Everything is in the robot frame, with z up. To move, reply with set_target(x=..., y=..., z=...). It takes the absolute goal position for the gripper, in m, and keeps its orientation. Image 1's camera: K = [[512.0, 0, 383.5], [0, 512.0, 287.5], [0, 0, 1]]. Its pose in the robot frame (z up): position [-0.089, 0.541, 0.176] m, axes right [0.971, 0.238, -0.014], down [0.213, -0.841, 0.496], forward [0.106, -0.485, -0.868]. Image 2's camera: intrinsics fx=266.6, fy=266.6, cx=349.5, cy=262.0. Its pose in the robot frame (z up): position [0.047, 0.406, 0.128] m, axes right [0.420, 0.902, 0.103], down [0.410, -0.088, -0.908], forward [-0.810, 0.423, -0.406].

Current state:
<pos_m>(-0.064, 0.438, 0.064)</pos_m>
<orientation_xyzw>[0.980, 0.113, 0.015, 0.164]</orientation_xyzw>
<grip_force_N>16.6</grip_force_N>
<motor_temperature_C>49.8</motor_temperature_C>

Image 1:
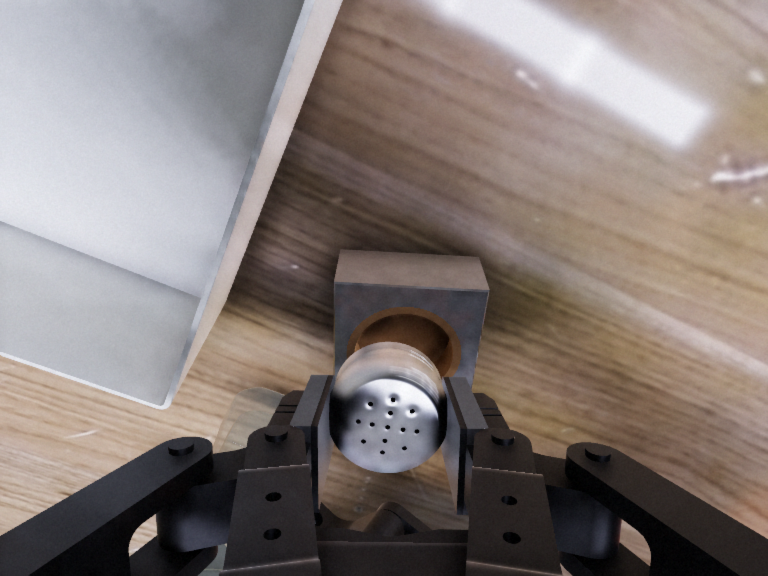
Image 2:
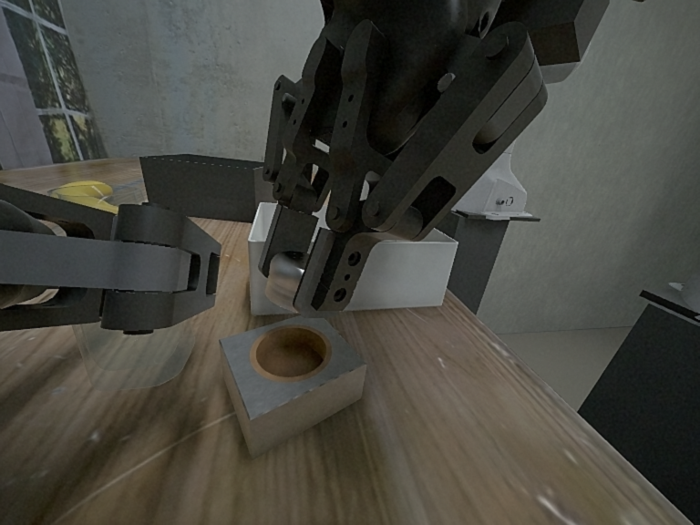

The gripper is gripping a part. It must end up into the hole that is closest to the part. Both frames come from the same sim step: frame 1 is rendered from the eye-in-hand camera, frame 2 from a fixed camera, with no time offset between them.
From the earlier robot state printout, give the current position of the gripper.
(-0.064, 0.438, 0.064)
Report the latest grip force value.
16.6 N
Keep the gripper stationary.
set_target(x=-0.064, y=0.438, z=0.064)
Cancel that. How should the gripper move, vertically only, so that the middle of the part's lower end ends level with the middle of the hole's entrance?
set_target(x=-0.064, y=0.438, z=0.037)
